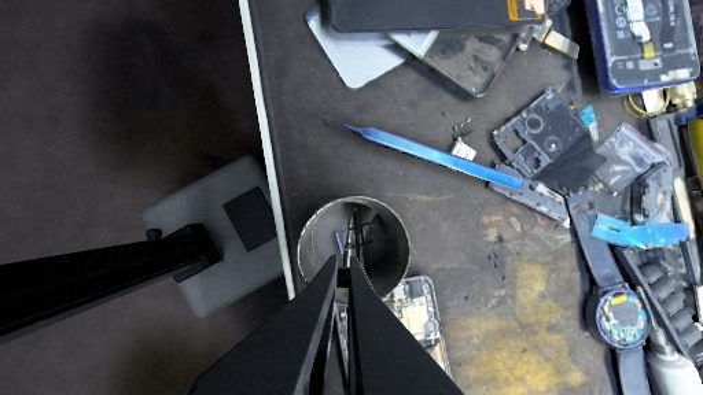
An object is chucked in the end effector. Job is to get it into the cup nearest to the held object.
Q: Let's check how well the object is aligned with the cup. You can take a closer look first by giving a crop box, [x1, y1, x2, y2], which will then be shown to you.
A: [180, 100, 450, 370]
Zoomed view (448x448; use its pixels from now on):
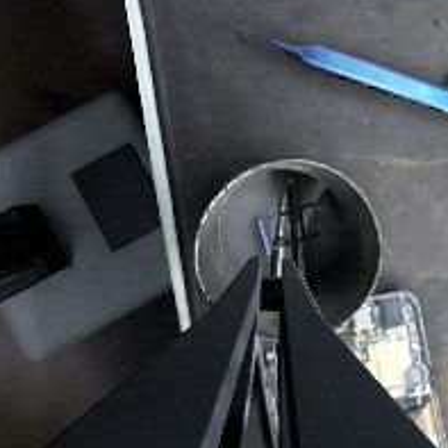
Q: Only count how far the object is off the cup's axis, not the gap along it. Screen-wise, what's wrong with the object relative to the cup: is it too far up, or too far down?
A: It's too far down on the screen.
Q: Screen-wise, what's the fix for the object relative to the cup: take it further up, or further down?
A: Take it further up on the screen.
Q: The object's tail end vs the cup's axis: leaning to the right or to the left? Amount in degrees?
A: Can't tell exactly from this view: somewhere between 13 degrees left and 21 degrees right. A closer look or another angle would help.
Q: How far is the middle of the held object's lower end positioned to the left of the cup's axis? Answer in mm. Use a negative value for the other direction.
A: +5.7
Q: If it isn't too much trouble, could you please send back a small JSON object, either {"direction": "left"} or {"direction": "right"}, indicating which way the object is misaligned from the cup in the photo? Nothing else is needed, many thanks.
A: {"direction": "left"}
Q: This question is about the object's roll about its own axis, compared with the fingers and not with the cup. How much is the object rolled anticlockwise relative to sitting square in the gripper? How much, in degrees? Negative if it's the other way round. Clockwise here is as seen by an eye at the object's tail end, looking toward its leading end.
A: -1
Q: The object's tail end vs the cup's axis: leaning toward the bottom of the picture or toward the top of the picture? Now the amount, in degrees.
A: Hard to tell from this view: probably between 15 degrees up and 19 degrees down. A closer look or another angle would help.
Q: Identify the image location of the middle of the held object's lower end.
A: (270,291)
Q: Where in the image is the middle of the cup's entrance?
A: (289,250)
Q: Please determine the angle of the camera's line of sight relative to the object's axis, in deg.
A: 11
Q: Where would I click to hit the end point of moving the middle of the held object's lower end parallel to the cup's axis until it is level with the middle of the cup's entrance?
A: (270,290)
